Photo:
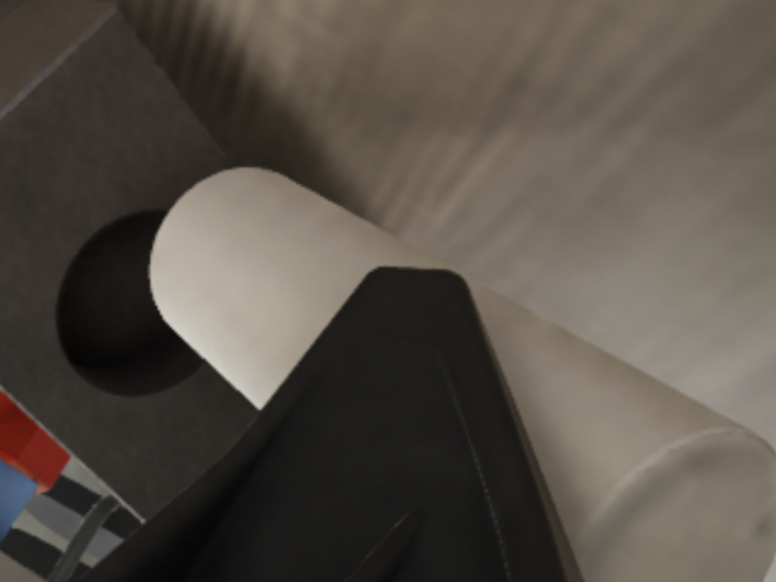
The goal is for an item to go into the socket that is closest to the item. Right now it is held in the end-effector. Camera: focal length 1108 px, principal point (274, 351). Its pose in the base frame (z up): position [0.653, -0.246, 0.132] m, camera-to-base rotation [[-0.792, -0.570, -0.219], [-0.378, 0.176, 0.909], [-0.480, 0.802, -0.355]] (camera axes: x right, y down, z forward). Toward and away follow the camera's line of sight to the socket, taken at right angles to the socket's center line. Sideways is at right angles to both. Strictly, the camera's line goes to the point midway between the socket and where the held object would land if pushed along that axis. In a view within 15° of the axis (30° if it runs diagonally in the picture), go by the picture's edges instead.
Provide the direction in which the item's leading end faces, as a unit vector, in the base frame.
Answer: [0.42, 0.83, -0.37]

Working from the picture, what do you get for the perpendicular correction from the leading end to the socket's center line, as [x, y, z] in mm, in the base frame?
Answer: [-3.4, 5.5, 12.0]

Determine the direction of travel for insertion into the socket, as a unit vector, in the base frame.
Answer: [0.43, 0.86, -0.27]

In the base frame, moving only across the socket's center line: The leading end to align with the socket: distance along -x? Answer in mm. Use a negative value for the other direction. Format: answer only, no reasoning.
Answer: 3.4

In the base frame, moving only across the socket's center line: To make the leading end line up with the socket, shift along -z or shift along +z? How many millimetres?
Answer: +z, 12.0 mm

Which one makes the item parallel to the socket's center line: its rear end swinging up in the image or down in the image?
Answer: Up

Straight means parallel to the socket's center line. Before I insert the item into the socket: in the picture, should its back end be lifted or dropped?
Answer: Lifted

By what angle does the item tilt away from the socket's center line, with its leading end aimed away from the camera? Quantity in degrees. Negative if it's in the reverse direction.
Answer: 1.3
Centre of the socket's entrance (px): (148, 305)
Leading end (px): (237, 259)
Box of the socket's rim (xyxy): [56, 209, 231, 396]
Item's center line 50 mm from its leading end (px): (425, 394)
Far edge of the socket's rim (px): (218, 342)
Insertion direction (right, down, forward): [-0.53, -0.31, 0.79]
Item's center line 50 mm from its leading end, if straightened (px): (451, 363)
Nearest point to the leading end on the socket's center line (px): (204, 340)
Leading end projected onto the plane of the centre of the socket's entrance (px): (177, 230)
